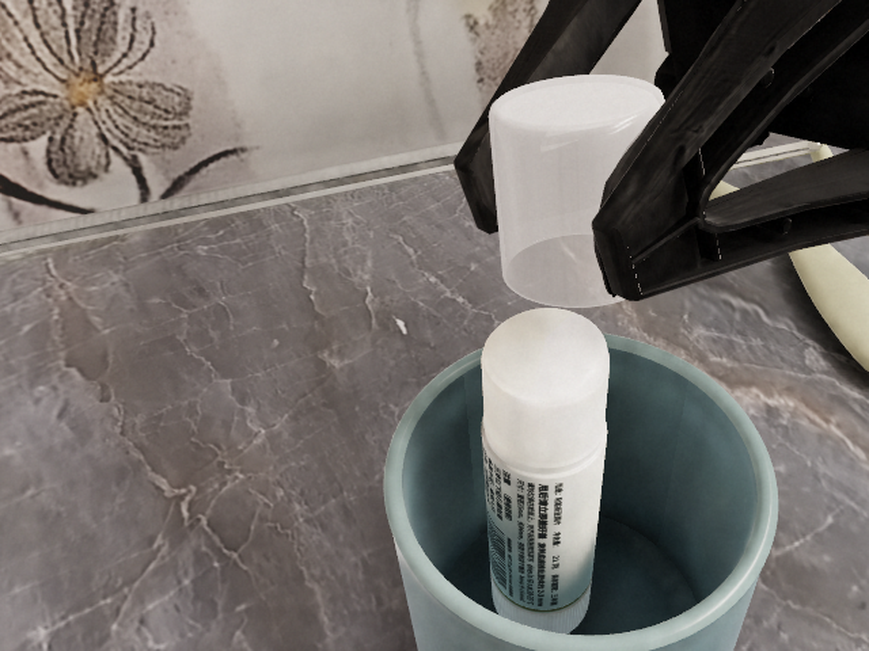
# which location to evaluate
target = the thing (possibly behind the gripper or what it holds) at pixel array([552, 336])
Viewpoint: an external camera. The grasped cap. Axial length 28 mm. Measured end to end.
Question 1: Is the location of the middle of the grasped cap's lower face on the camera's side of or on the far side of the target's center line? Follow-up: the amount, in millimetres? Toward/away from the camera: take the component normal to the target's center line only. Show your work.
Leading end at (580, 267), target at (552, 336)
Gap along the axis ≈ 17.7 mm
Pushed straight on, it lands at (577, 343)
Its miss has a component of 6.2 px towards the camera
Scale that way ≈ 3.98 px/mm
Offset = 6.2 / 3.98 = 1.6 mm
Answer: Camera's side, 1.6 mm
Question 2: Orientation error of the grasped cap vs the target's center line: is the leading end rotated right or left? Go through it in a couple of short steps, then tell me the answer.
Leading end at (580, 267)
20 mm back along its center line: (576, 149)
If it were straight, that would be at (585, 162)
The difference has a component of 9.0 px left
At about 6.89 px/mm, that's 9.0 / 6.89 = 1.3 mm
Its top leans asin(1.3 / 20) = 4° that way, so its leading end points right
Answer: Right
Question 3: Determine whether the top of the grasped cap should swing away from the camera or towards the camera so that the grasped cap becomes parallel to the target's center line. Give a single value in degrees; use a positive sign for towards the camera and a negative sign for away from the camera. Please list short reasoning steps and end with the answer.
If it were straight, the grasped cap would be seen about 50° from end-on
It's seen about 61° from end-on
Its top leans 61 - 50 = 11° away from the camera, so its leading end points towards the camera
Answer: +11
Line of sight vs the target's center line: 45 degrees
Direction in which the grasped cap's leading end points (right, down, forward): [0.13, 0.84, 0.52]
